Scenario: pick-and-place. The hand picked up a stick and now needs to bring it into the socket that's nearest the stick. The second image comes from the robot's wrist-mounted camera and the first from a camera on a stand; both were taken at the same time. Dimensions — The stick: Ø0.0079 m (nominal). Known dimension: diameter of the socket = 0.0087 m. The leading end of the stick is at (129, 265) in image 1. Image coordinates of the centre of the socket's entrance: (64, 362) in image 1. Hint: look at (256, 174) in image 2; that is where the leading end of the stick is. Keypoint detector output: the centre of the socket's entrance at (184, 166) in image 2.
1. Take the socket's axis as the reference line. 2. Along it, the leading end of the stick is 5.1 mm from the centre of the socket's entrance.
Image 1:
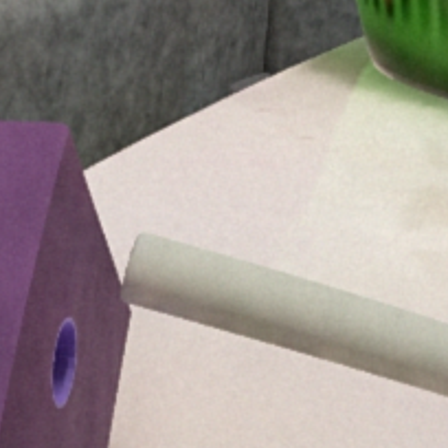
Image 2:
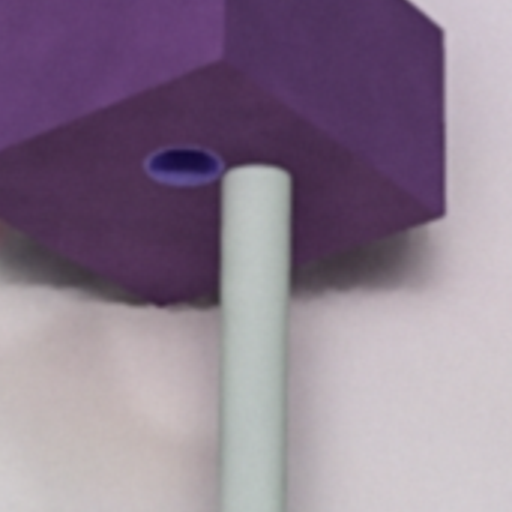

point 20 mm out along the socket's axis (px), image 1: (252, 383)
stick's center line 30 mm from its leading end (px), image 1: (391, 342)
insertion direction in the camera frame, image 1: [-0.99, -0.12, 0.02]
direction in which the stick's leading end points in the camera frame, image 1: [-0.96, -0.27, -0.11]
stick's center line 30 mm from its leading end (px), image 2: (252, 427)
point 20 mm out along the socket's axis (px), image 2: (179, 316)
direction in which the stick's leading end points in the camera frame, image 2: [0.02, -0.99, 0.10]
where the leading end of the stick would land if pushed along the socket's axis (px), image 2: (257, 135)
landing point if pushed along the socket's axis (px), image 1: (84, 261)
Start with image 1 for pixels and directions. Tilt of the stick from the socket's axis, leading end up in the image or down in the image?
up
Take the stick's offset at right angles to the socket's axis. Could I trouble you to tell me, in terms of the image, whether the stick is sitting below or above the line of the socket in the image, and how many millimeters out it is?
Above, 10.9 mm
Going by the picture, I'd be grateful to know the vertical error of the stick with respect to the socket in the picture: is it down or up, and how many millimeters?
Up, 10.9 mm
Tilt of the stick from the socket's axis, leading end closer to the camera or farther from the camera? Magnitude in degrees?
closer, 6 degrees
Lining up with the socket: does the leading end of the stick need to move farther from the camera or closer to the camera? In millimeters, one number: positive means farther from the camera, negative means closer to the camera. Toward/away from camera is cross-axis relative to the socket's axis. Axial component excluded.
-3.7
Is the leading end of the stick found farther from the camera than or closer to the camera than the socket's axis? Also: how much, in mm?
farther, 3.7 mm
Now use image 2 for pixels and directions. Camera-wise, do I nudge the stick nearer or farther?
farther
